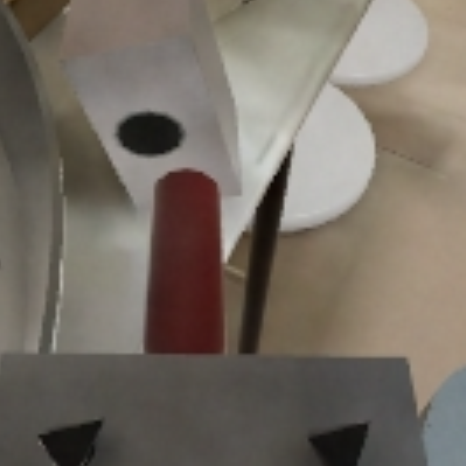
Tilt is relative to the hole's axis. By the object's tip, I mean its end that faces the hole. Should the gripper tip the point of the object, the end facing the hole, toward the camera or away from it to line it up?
Toward the camera
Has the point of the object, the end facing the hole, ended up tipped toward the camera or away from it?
Away from it
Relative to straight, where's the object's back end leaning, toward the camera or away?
It's leaning toward the camera.
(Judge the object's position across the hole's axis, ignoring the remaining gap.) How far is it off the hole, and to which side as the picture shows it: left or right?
11.9 mm to the right
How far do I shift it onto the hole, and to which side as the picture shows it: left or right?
11.9 mm to the left
